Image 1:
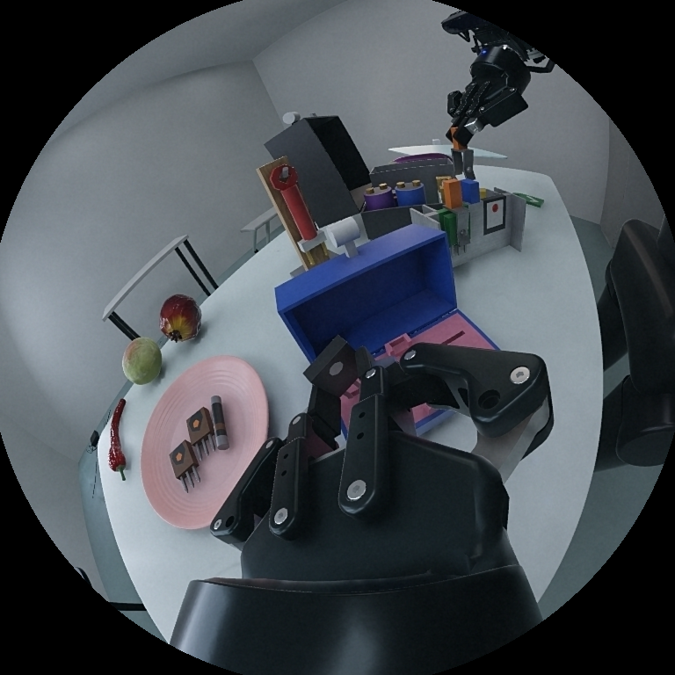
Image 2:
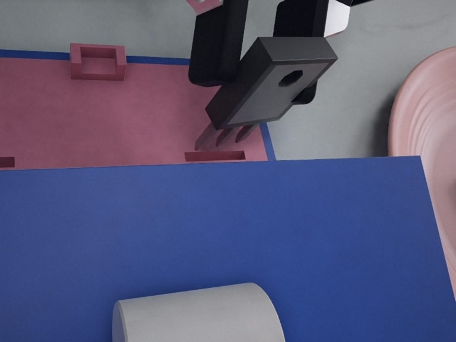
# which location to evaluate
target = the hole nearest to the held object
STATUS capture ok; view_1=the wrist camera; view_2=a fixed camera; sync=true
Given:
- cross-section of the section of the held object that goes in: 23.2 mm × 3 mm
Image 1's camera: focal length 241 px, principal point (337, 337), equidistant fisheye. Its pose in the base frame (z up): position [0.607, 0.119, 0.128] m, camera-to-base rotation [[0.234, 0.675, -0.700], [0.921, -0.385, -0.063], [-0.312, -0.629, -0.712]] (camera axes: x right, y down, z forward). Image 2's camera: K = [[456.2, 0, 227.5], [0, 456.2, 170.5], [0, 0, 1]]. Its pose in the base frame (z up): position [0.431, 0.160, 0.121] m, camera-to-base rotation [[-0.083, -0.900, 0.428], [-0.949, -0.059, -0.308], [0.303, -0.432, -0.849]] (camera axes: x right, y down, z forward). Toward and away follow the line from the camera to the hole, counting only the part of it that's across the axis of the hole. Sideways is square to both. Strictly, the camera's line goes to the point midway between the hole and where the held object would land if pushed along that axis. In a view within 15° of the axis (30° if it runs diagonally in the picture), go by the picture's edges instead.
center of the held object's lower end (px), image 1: (361, 387)
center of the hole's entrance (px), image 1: (361, 389)
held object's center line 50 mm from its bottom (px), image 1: (327, 360)
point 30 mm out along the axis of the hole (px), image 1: (350, 368)
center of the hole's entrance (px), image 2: (215, 156)
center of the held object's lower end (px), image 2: (216, 145)
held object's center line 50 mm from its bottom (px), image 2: (293, 56)
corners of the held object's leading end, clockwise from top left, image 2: (192, 147), (236, 139), (239, 143), (195, 152)
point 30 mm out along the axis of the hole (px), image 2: (240, 114)
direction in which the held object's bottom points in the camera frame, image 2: [-0.48, 0.50, 0.72]
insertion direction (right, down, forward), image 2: [-0.30, 0.43, 0.85]
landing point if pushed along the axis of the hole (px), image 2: (212, 152)
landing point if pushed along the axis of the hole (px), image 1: (363, 390)
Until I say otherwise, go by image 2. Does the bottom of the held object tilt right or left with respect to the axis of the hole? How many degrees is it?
left, 7°
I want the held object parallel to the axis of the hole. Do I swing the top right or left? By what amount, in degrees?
left, 7°
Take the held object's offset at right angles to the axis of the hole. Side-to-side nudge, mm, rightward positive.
1.7 mm
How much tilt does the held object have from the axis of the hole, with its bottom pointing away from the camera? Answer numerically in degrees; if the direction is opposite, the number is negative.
-11
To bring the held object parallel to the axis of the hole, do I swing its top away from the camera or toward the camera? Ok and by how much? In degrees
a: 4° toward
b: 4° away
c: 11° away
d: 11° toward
d
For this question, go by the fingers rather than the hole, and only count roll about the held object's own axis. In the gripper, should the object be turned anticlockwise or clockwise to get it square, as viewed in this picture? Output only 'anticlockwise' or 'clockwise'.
clockwise
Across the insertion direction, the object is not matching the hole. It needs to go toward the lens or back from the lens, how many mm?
Toward the lens, 0.8 mm.
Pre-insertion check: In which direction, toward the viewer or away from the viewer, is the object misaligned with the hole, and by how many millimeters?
Away from the viewer, 0.8 mm
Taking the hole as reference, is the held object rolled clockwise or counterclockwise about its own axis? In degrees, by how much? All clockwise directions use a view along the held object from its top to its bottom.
counterclockwise, 16°
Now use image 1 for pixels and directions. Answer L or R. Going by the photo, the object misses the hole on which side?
R
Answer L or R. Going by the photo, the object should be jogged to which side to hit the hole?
L
